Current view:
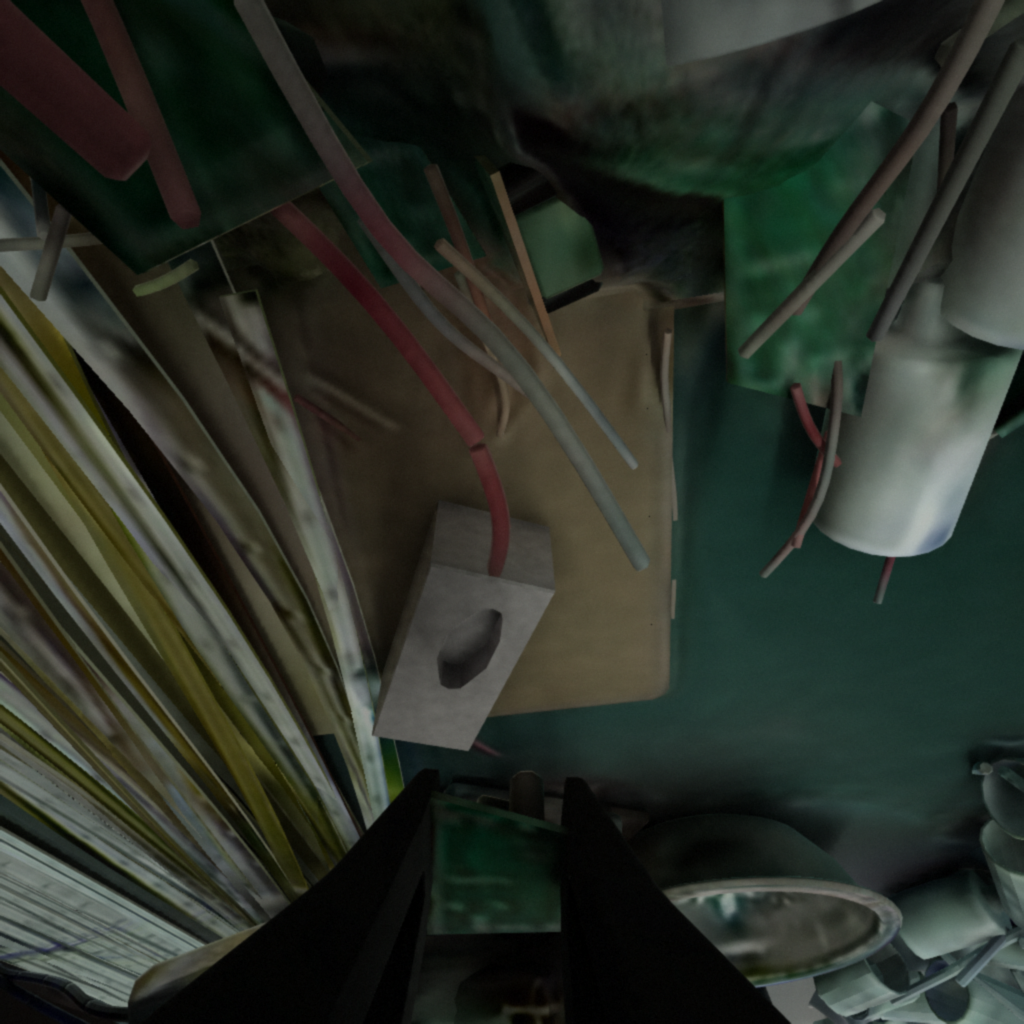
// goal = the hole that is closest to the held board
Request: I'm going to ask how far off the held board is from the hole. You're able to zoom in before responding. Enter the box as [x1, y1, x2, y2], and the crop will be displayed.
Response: [180, 524, 680, 1024]
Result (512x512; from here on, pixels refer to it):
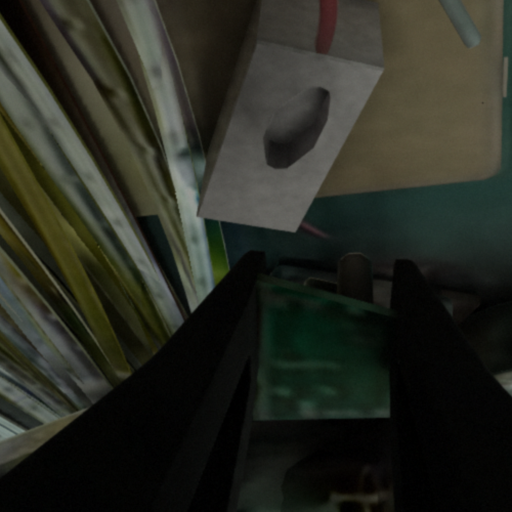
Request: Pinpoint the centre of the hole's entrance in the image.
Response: [294, 130]
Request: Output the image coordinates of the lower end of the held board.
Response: [326, 299]
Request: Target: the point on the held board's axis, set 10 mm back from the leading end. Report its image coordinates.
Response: [327, 358]
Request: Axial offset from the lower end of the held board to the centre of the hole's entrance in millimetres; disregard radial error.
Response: 38 mm
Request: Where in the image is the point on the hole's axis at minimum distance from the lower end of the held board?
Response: [285, 305]
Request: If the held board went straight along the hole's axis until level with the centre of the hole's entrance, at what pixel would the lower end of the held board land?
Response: [326, 123]
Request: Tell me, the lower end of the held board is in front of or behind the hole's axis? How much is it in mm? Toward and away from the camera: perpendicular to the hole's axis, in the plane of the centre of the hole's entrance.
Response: 3 mm in front
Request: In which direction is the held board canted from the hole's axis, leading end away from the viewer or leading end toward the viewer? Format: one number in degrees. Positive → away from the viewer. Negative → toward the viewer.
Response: 8.4
